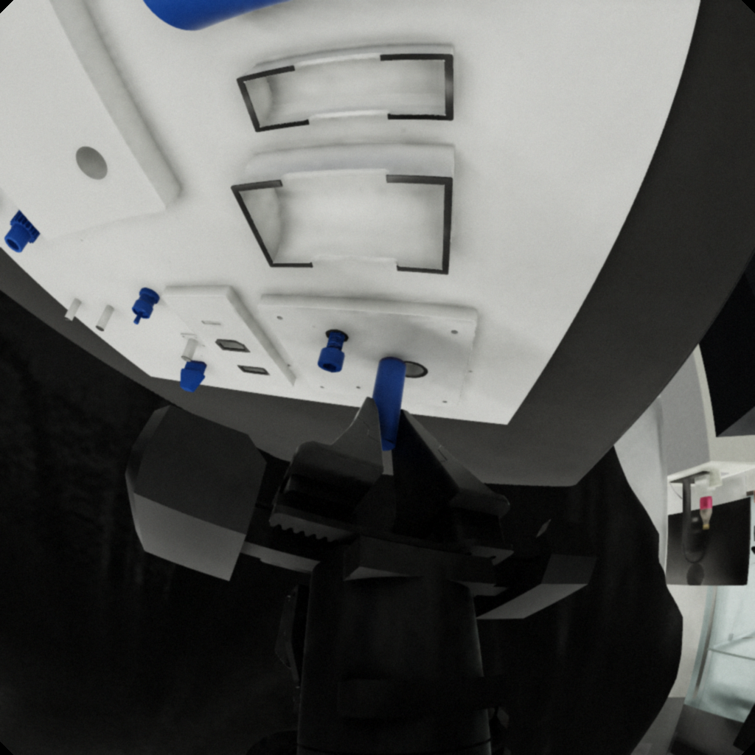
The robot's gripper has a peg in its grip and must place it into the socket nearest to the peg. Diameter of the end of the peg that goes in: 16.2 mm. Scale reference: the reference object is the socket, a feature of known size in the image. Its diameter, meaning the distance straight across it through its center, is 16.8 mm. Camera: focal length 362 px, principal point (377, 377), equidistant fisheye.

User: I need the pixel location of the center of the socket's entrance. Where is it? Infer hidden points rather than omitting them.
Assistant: (409, 369)
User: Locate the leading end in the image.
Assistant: (392, 364)
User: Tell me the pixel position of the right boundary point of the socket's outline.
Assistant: (423, 372)
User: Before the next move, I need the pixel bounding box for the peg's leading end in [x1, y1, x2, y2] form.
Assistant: [378, 355, 406, 372]
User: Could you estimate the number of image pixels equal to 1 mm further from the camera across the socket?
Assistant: 0.7
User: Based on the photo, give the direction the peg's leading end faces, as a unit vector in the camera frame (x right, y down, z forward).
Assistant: [0.16, -0.82, 0.55]
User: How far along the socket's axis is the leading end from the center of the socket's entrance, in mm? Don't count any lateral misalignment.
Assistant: 2.3 mm
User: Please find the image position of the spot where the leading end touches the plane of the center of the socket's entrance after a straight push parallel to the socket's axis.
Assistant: (393, 361)
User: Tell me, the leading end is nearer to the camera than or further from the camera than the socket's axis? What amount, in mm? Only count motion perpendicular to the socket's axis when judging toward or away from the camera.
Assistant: 7.8 mm nearer
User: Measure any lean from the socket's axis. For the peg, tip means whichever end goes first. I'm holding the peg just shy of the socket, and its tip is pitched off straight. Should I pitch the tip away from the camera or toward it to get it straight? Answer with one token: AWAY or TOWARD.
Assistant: TOWARD
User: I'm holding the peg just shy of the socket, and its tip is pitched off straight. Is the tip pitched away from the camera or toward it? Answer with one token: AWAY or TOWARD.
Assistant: AWAY
